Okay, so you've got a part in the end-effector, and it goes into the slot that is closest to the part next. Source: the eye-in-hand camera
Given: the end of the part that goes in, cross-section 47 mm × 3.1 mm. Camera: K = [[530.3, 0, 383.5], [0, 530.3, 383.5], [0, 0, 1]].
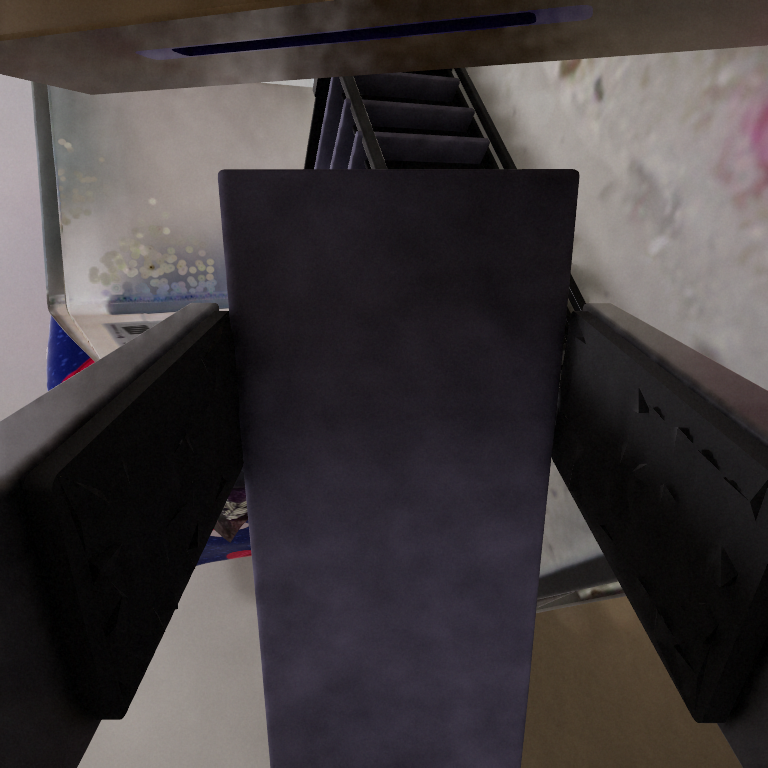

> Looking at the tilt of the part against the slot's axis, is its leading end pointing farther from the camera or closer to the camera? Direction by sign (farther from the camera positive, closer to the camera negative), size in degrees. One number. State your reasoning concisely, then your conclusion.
Leading end at [398, 169]
50 mm back along its center line: [396, 508]
If it were straight, that would be at [393, 504]
The difference has a component of 4.0 px closer to the camera
At about 3.4 px/mm, that's 4.0 / 3.4 = 1.2 mm
Its rear end leans asin(1.2 / 50) = 1° that way, so its leading end points farther from the camera
Answer: 1
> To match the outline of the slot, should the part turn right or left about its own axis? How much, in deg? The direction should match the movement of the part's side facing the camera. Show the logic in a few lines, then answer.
Across its leading end, its midline runs from [220, 169] to [576, 169]
Matched to the slot, that would run from [244, 174] to [589, 163]
So it's rolled about 20° right
Answer: Left, 20°
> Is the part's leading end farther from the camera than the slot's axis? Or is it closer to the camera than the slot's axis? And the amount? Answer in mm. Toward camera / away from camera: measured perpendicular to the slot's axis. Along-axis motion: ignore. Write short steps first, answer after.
Leading end at [398, 169], slot at [336, 37]
Gap along the axis ≈ 15.4 mm
Pushed straight in, it lands at [400, 32]
Its miss has a component of 5.9 px closer to the camera
Scale that way ≈ 2.46 px/mm
Offset = 5.9 / 2.46 = 2.4 mm
Answer: Closer, 2.4 mm
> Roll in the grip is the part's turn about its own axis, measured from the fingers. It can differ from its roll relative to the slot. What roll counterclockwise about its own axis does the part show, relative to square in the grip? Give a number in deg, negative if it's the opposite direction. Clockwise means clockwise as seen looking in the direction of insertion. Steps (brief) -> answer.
Across its leading end, its midline runs from [220, 169] to [576, 169]
Square in the fingers, that would run from [220, 169] to [577, 169]
So it's rolled about 1° clockwise
Answer: -1
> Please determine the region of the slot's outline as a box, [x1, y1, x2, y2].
[180, 14, 535, 54]
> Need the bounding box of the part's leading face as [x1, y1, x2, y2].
[217, 168, 580, 170]
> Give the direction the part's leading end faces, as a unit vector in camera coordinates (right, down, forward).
[0.00, -0.95, -0.30]
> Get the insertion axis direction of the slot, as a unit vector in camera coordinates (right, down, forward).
[0.01, -0.95, -0.32]
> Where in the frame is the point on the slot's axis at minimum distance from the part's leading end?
[339, 169]
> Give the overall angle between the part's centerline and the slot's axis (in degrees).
1°
